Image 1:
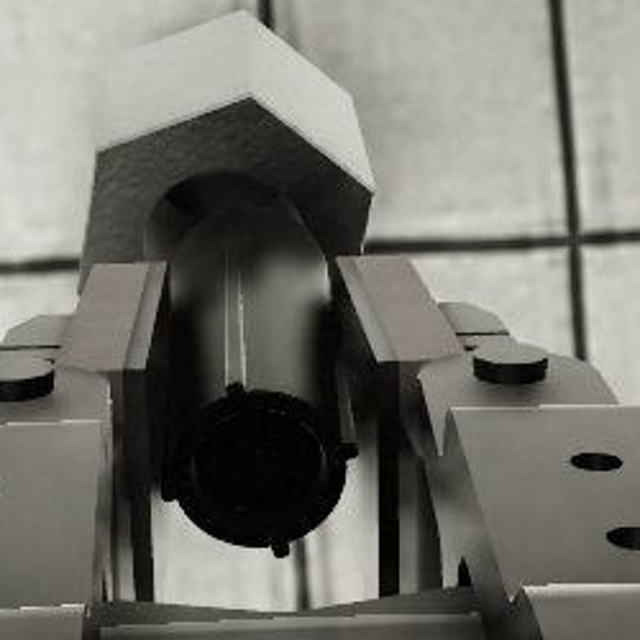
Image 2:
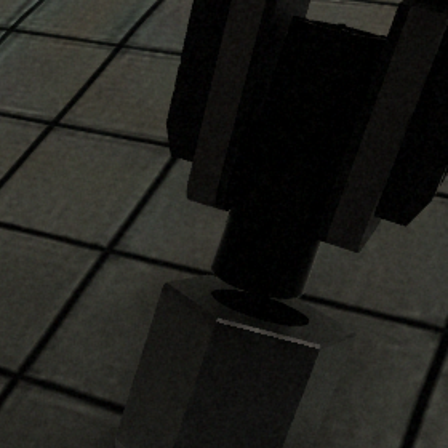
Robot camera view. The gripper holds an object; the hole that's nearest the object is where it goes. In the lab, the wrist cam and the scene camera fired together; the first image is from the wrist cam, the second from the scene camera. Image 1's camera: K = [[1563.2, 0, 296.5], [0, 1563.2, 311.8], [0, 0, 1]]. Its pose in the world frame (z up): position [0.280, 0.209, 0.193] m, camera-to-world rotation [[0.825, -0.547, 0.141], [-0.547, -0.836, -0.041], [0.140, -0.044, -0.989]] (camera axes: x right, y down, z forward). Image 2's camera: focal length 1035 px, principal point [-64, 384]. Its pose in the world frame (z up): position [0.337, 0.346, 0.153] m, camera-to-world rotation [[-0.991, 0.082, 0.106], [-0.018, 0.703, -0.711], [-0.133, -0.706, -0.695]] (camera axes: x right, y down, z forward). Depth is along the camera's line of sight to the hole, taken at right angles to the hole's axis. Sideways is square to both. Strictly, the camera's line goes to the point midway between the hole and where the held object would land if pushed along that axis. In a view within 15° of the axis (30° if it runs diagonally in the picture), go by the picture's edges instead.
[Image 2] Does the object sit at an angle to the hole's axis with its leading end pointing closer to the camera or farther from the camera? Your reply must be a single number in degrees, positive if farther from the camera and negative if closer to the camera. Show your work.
If it were straight, the object would be seen about 78° from end-on
It's seen about 73° from end-on
Its rear end leans 78 - 73 = 5° closer to the camera, so its leading end points farther from the camera
Final answer: 5
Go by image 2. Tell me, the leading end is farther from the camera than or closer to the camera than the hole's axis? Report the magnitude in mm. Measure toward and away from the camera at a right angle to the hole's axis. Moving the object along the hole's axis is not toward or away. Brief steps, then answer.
Image 2: leading end at [256, 280], hole at [260, 306]
Image 1: leading end at [249, 279], hole at [224, 245]
Let g be the gap along the axis, d the offset away from image 2's camera, and s the offset to the right in image 2
s ≈ -2.0 mm
In image 2 it looks 4.1 mm out along the axis: 0.97 g + 0.23 d = 4.1
In image 1 it looks 3.6 mm out along the axis: 0.41 g + 0.9 d + 0.14 s = 3.6
Solving: g = 3.6 mm, d = 2.7 mm
Final answer: farther, 2.7 mm
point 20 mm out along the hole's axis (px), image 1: [227, 335]
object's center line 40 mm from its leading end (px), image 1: [258, 463]
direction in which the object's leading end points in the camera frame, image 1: [-0.05, -0.37, 0.93]
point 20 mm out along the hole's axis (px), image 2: [301, 191]
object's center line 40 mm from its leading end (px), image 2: [339, 39]
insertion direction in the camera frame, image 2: [-0.21, 0.90, 0.38]
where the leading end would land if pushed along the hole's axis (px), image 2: [249, 299]
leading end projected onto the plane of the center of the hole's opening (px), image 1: [248, 265]
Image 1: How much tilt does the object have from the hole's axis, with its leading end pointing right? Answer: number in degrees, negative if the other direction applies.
0
